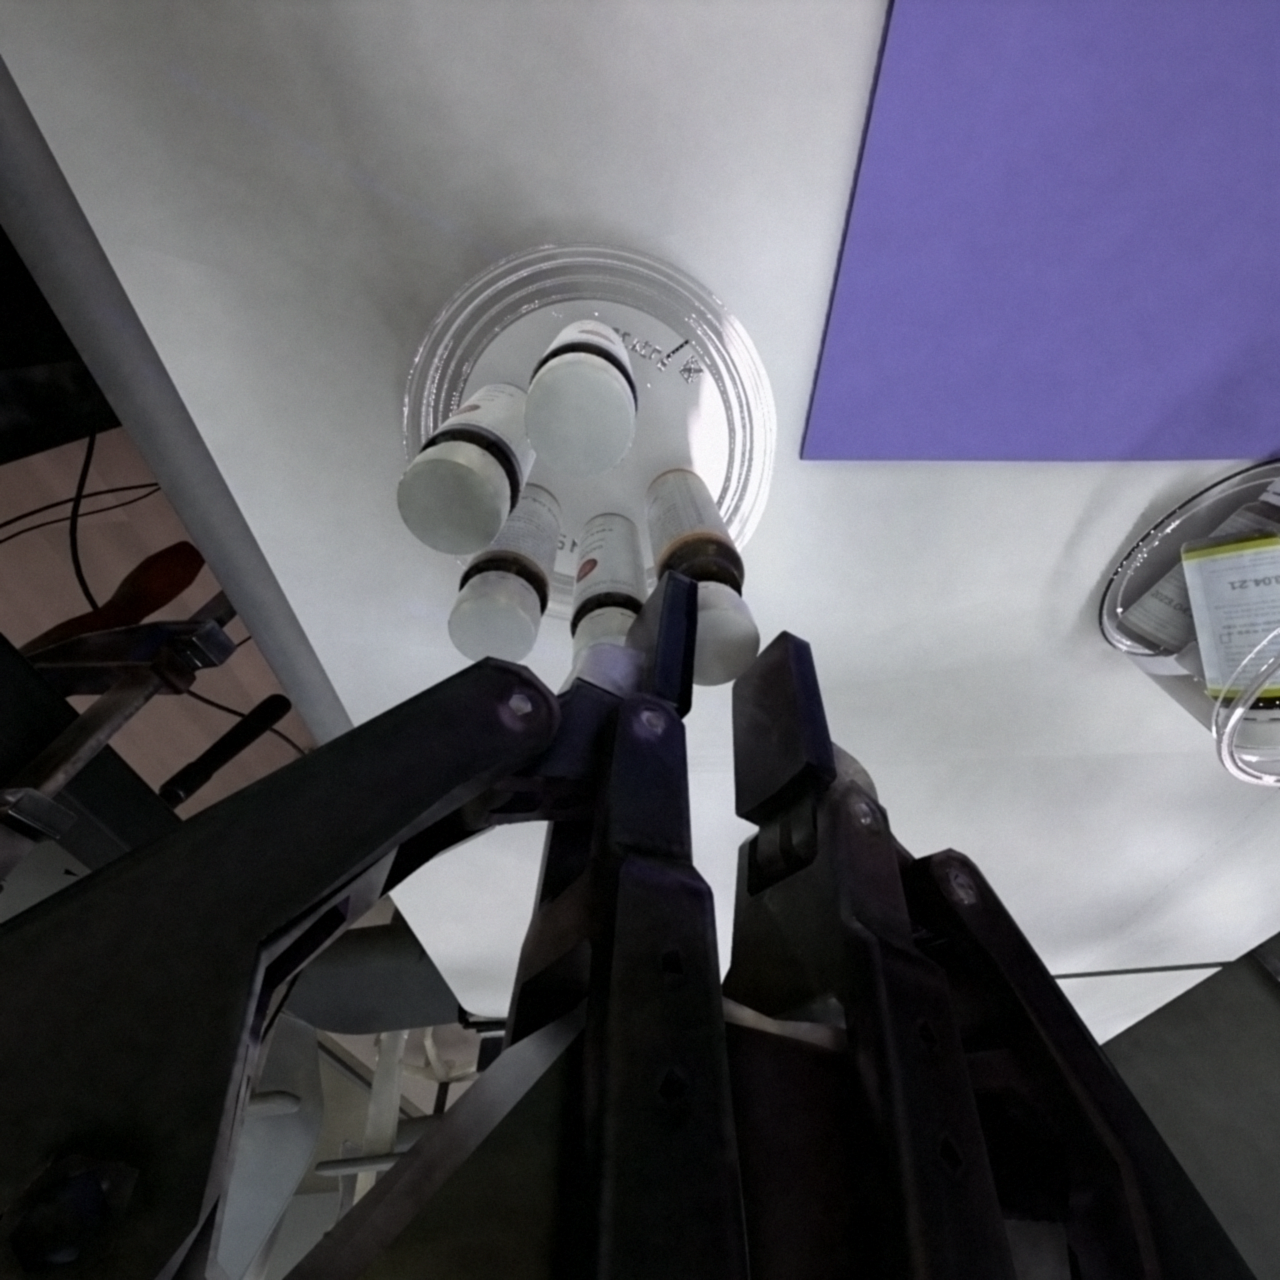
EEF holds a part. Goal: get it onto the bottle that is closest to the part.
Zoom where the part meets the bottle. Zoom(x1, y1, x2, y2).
zoom(600, 520, 770, 690)
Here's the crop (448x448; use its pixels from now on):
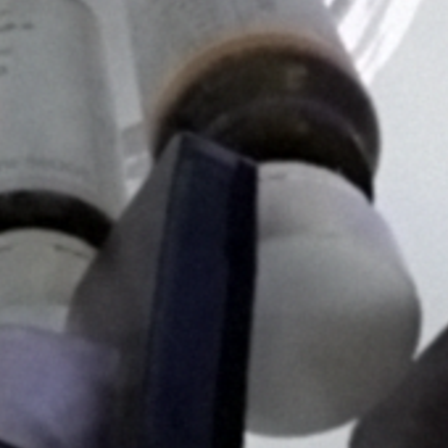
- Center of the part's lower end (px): (273, 261)
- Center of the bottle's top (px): (282, 206)
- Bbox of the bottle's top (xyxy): [189, 124, 375, 281]
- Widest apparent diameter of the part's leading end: 224 px
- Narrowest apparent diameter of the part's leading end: 189 px
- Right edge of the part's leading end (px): (381, 228)
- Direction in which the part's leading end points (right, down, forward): [-0.06, -0.53, 0.85]
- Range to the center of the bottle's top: 13.1 cm
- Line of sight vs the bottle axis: 33 degrees
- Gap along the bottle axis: 8.5 mm
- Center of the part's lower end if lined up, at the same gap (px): (296, 254)
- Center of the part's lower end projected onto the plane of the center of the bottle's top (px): (259, 213)
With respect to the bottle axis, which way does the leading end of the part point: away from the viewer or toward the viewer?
Away
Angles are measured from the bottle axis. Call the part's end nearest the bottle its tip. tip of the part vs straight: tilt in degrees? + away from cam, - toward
+4°
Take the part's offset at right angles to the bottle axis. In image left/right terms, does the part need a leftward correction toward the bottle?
No
